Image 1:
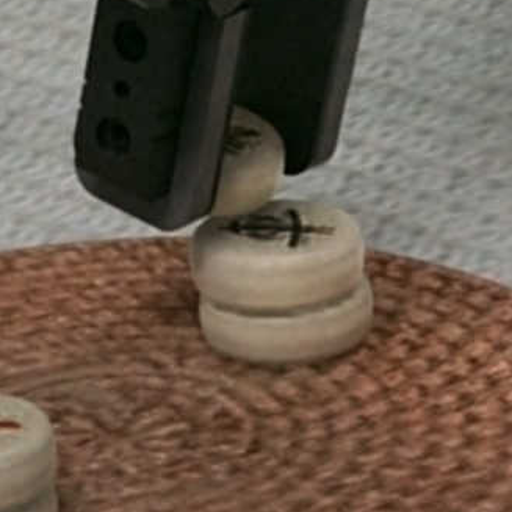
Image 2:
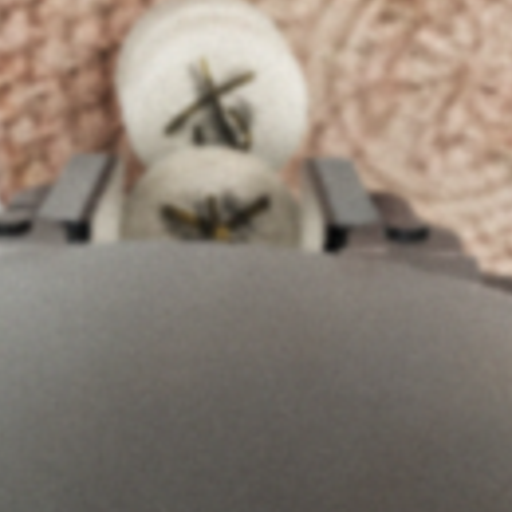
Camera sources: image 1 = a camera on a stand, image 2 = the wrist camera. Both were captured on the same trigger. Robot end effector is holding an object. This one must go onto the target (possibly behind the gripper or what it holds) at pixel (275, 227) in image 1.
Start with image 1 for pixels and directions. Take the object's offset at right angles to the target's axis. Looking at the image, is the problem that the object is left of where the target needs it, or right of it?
It's left of it.
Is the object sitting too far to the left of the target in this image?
Yes
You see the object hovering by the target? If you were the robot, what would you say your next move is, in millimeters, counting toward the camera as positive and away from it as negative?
+10.4 mm
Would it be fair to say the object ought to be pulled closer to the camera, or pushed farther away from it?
pulled
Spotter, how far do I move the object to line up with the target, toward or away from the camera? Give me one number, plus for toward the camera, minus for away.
+10.4 mm
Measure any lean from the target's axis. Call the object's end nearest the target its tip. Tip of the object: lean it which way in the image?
Right
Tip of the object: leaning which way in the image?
Left
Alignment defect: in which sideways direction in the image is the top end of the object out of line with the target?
Right
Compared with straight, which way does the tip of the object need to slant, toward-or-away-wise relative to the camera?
Toward the camera
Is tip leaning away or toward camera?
away
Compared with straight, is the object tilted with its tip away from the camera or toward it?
It's tilted with its tip away from the camera.
